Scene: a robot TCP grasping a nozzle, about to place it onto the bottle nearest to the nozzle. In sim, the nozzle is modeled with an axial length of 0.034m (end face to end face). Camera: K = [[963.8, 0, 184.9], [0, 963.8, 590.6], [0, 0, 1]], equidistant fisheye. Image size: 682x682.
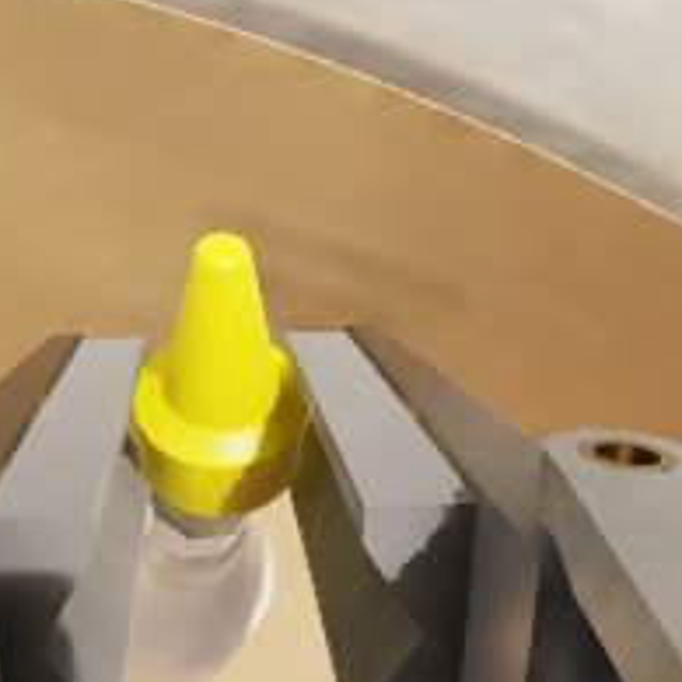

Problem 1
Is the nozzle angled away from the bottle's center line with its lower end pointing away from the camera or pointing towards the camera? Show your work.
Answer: Lower end at [219, 451]
30 mm back along its center line: [222, 276]
If it were straight, that would be at [266, 327]
The difference has a component of 36.8 px away from the camera
At about 8.49 px/mm, that's 36.8 / 8.49 = 4.3 mm
Its top leans asin(4.3 / 30) = 8° that way, so its lower end points towards the camera
Answer: towards
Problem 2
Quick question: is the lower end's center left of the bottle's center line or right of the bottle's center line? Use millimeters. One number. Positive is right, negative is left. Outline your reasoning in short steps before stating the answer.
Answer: Lower end at [219, 451], bottle at [201, 488]
Gap along the axis ≈ 13.9 mm
Pushed straight on, it lands at [204, 491]
Its miss has a component of 3.1 px right
Scale that way ≈ 7.33 px/mm
Offset = 3.1 / 7.33 = 0.4 mm
Answer: 0.4
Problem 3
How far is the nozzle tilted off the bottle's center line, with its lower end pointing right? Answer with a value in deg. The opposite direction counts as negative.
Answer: 11
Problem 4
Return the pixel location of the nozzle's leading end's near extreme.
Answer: [192, 516]
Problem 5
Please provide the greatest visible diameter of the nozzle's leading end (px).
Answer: 162 px
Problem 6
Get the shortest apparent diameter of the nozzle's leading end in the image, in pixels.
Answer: 132 px
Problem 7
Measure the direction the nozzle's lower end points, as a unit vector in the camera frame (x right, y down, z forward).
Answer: [0.02, 0.45, 0.89]
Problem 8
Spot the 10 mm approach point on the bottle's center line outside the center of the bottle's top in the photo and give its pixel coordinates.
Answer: [212, 459]
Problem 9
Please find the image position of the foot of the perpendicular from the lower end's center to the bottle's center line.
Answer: [216, 447]
